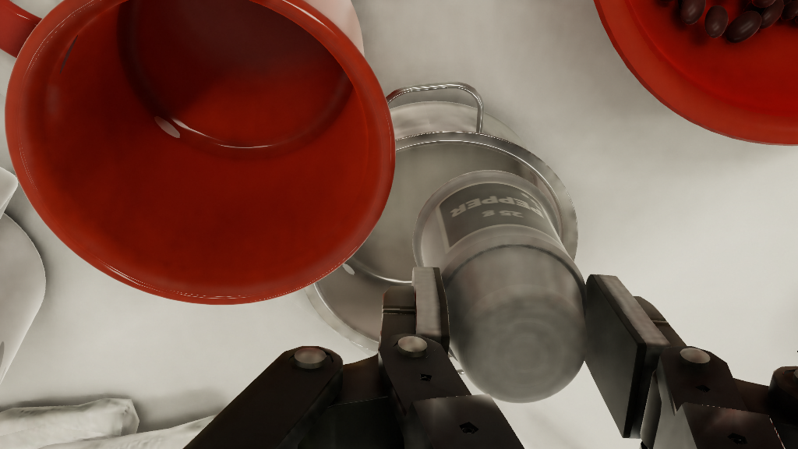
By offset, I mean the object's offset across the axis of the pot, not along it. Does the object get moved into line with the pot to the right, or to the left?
left
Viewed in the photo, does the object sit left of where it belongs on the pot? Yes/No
No
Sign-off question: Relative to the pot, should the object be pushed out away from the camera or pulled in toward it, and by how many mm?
Out away from the camera, 14.6 mm
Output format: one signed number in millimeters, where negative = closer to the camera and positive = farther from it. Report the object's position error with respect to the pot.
-14.6
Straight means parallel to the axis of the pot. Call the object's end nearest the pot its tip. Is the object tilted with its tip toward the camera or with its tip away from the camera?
It's tilted 15° with its tip away from the camera.
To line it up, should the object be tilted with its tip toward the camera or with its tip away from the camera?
Tilt it 15° with its tip toward the camera.
